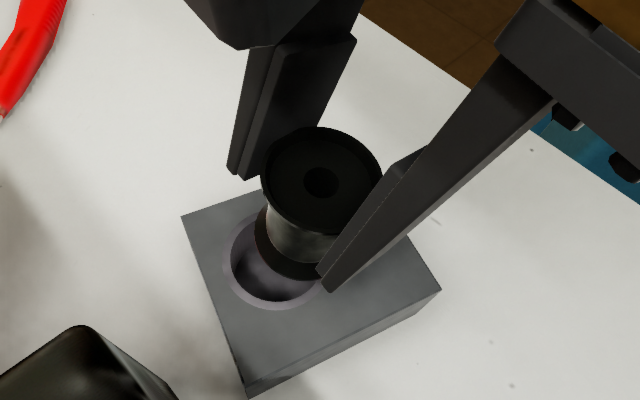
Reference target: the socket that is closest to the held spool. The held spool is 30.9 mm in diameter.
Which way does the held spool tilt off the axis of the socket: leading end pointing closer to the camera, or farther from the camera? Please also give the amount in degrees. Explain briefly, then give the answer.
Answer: If it were straight, the held spool would be seen about 27° from end-on
It's seen about 26° from end-on
Its top leans 27 - 26 = 1° closer to the camera, so its leading end points farther from the camera
So: Farther, 1°
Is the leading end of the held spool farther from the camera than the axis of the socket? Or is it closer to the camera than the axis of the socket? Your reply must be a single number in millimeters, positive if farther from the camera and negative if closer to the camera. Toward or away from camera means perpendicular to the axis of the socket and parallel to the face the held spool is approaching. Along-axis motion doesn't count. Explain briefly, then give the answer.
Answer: Leading end at (303, 233), socket at (277, 256)
Gap along the axis ≈ 14.1 mm
Pushed straight in, it lands at (300, 252)
Its miss has a component of 6.6 px farther from the camera
Scale that way ≈ 2.7 px/mm
Offset = 6.6 / 2.7 = 2.4 mm
So: 2.4
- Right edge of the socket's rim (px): (323, 261)
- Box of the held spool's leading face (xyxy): [254, 191, 351, 281]
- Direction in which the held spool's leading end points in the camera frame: [-0.18, 0.49, 0.85]
